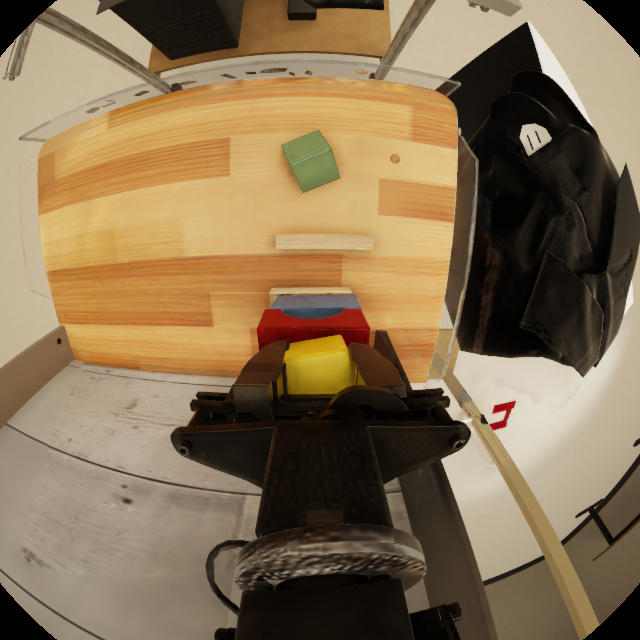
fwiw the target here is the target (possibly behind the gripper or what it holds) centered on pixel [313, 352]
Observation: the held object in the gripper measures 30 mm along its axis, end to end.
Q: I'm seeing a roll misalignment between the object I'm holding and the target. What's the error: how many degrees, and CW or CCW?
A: 9.4° CCW

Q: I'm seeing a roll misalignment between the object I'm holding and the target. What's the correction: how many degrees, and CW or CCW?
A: 9.4° CW

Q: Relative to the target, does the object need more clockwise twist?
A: Yes.

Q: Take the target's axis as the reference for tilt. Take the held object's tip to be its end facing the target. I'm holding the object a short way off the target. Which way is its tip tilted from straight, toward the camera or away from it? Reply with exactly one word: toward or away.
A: away

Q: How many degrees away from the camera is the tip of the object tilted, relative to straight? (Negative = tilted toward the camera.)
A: 14.9°

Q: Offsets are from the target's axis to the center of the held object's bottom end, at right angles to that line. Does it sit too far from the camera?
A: Yes.

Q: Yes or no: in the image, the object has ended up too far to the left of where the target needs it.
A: No

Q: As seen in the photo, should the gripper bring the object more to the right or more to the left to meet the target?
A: It should bring it more to the left.

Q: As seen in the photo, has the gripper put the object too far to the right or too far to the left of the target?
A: It has put it too far to the right.

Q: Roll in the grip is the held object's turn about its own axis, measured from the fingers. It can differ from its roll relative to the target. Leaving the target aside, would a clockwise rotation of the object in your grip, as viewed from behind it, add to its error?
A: No
